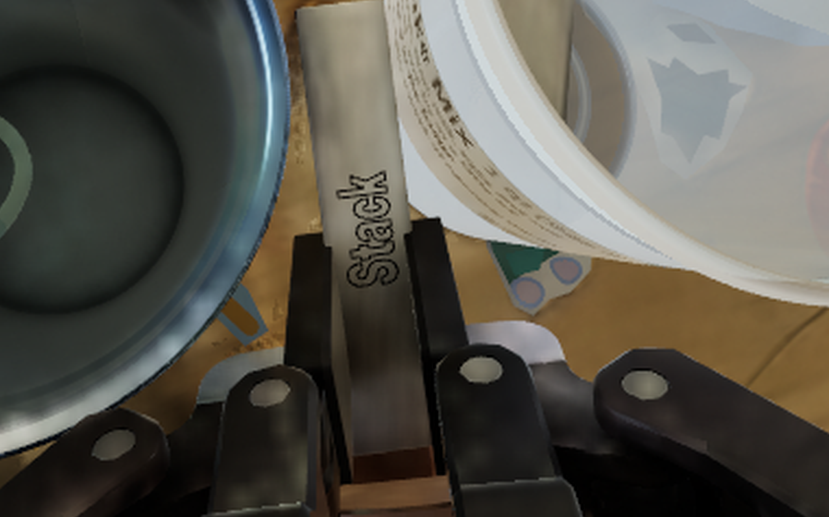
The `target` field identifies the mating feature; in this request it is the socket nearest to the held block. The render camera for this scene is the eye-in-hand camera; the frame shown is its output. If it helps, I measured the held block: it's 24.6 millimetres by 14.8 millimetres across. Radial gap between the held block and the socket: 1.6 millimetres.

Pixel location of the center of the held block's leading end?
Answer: x=388, y=425
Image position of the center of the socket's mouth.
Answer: x=392, y=461
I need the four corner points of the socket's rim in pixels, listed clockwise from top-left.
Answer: x=337, y=450, x=428, y=441, x=457, y=474, x=348, y=485
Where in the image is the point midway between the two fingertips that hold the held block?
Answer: x=374, y=275
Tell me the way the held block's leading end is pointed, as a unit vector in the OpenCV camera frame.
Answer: [0.12, 0.99, 0.03]
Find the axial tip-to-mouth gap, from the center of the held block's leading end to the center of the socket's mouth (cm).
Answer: 0.62 cm
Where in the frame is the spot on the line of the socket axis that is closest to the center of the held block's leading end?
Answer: x=389, y=425
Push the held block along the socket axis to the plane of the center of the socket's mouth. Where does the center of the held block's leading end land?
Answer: x=391, y=461
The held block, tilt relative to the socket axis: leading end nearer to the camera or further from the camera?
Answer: further
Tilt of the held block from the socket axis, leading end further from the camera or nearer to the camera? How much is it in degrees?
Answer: further, 11°
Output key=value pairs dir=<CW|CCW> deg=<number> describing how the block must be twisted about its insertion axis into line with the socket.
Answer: dir=CCW deg=3
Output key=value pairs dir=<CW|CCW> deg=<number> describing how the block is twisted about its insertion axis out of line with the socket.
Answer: dir=CW deg=3
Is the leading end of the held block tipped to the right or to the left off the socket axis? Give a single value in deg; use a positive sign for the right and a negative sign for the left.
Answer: +2
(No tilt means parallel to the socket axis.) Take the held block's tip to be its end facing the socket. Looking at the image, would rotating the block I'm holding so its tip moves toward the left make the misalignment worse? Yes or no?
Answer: No
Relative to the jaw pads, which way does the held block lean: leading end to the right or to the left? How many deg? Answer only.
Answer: 0°
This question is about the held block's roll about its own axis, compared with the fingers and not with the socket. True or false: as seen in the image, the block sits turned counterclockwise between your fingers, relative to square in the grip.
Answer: True
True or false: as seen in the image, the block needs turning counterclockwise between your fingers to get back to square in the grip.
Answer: False
